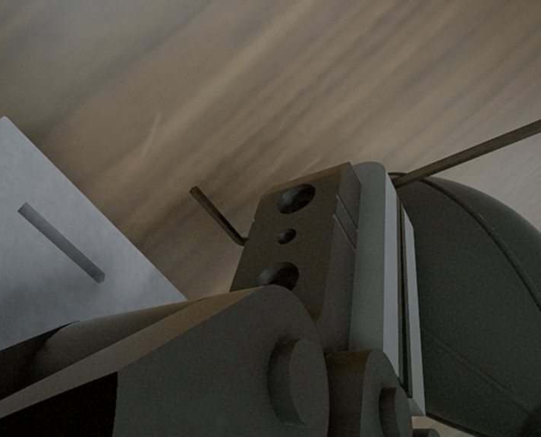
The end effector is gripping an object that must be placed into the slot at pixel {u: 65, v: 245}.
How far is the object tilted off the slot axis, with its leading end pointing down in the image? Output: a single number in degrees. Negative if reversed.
5
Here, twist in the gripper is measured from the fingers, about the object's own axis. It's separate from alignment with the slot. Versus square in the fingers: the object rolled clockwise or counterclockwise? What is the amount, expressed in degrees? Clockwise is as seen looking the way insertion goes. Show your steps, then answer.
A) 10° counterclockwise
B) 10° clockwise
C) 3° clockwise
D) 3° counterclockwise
Across its leading end, its midline runs from (186, 193) to (240, 247)
Square in the fingers, that would run from (187, 187) to (239, 252)
So it's rolled about 10° counterclockwise
=> A
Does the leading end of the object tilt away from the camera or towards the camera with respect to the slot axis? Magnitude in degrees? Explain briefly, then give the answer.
If it were straight, the object would be seen about 54° from end-on
It's seen about 64° from end-on
Its rear end leans 64 - 54 = 10° away from the camera, so its leading end points towards the camera
=> 10° towards
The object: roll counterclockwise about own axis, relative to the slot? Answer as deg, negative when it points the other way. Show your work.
Across its leading end, its midline runs from (186, 193) to (240, 247)
Matched to the slot, that would run from (187, 187) to (239, 253)
So it's rolled about 11° counterclockwise
=> 11
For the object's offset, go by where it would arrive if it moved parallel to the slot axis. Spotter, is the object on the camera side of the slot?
No
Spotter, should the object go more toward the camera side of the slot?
Yes
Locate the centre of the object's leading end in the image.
(215, 222)
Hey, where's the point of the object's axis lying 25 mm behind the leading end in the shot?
(334, 170)
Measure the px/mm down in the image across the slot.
5.7
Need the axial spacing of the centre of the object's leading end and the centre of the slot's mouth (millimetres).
17.8
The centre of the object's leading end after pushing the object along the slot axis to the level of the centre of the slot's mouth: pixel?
(151, 242)
